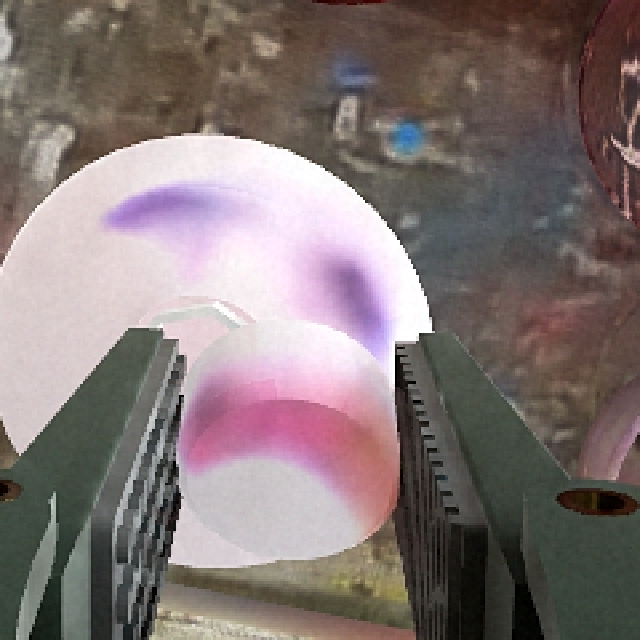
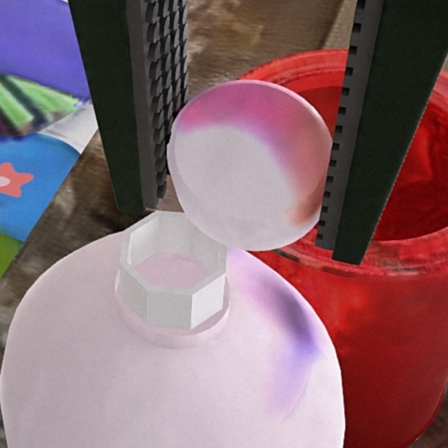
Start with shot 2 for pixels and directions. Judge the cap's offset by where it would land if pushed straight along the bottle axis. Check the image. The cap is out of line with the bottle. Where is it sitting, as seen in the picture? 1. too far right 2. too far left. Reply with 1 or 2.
1
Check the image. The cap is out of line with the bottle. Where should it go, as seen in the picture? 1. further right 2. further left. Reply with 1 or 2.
2
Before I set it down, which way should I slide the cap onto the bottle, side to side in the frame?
Left
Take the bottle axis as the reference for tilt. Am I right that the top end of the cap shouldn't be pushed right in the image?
No
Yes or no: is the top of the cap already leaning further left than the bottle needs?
yes
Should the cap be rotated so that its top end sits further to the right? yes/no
yes
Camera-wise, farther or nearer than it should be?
Nearer
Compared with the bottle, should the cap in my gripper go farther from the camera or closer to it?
It should go farther from the camera.
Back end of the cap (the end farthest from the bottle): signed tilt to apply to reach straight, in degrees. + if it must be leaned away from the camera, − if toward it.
26°
